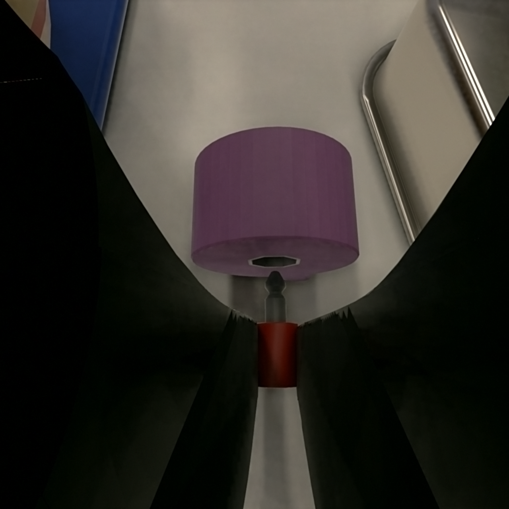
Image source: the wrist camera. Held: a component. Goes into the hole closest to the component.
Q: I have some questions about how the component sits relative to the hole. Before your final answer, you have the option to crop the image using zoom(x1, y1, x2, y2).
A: zoom(200, 240, 400, 440)
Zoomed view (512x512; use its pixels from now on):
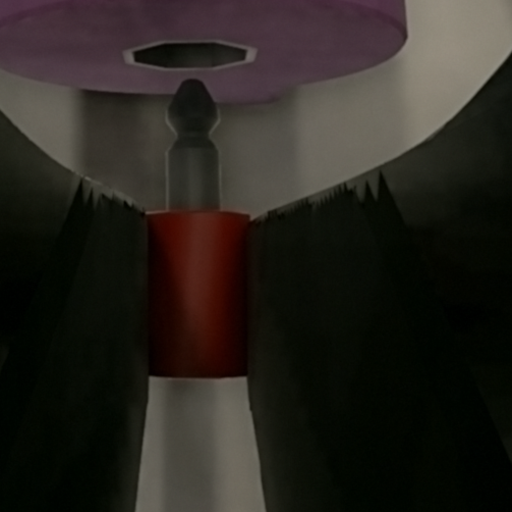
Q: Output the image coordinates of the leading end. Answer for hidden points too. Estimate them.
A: [192, 80]
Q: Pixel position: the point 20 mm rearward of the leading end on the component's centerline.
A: [194, 260]
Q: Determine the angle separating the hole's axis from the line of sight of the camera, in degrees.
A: 77
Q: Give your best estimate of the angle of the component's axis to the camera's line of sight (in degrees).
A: 77
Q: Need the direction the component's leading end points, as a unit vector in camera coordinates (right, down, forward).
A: [0.00, -0.96, 0.27]
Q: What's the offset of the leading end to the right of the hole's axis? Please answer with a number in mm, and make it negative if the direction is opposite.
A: 0.2
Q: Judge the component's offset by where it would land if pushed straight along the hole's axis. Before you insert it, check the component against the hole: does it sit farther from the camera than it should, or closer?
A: Farther
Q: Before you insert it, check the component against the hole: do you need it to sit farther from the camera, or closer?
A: Closer
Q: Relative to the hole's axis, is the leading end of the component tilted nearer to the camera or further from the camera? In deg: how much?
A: 1° further
